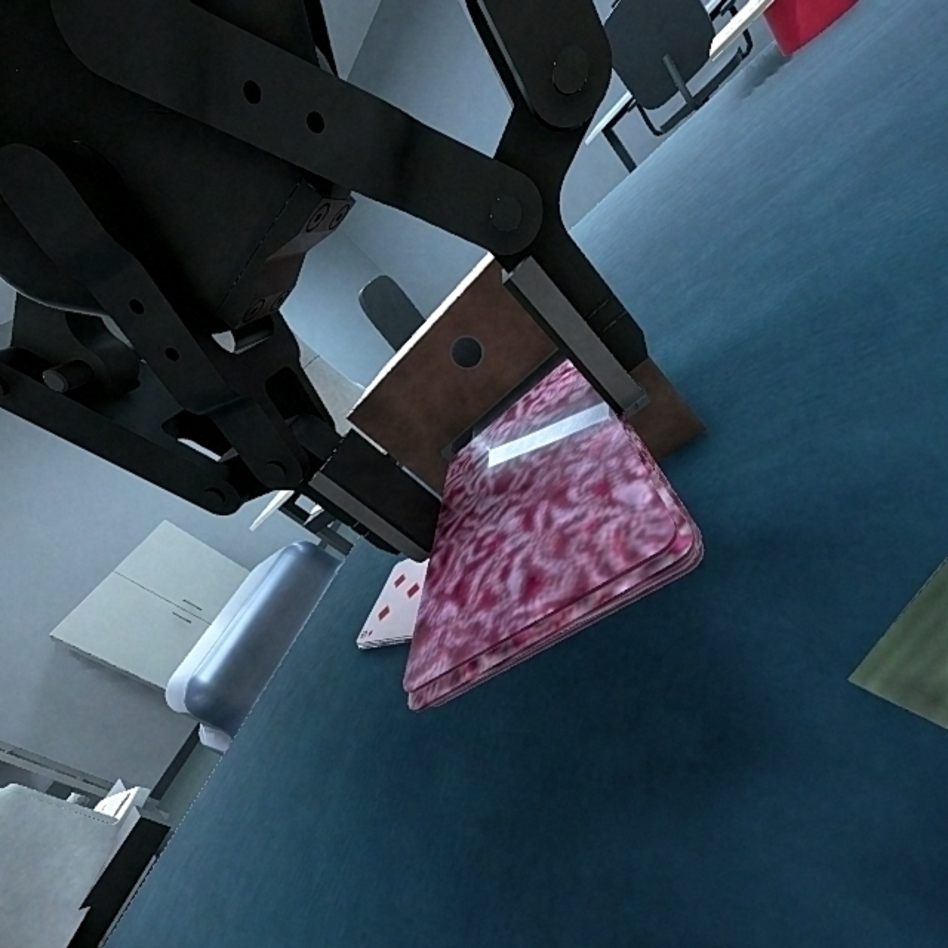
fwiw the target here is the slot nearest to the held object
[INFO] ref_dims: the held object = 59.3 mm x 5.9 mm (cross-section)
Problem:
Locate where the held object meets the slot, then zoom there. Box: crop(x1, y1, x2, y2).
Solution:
crop(280, 270, 790, 780)
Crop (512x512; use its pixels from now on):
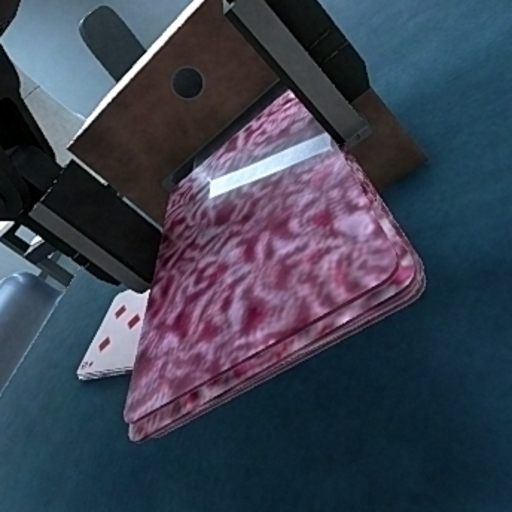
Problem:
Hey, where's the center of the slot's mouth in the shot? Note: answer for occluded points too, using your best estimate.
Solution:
[238, 134]
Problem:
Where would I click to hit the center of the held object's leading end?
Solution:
[236, 145]
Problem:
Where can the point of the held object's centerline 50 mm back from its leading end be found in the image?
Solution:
[243, 232]
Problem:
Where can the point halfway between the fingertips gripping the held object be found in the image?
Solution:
[232, 196]
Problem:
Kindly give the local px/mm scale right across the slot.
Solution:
2.8
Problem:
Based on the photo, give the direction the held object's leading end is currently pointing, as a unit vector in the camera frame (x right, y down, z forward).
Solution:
[0.05, -0.52, 0.85]
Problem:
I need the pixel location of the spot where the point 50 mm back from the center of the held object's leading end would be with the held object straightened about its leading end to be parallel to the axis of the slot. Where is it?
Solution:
[240, 233]
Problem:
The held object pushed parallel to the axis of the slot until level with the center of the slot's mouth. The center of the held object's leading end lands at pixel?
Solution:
[235, 128]
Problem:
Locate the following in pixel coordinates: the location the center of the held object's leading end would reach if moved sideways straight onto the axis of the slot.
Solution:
[239, 152]
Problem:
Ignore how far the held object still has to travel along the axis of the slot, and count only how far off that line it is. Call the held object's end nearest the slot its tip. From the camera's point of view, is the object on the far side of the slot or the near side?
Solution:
The near side
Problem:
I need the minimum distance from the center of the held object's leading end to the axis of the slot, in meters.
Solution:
0.0028 m
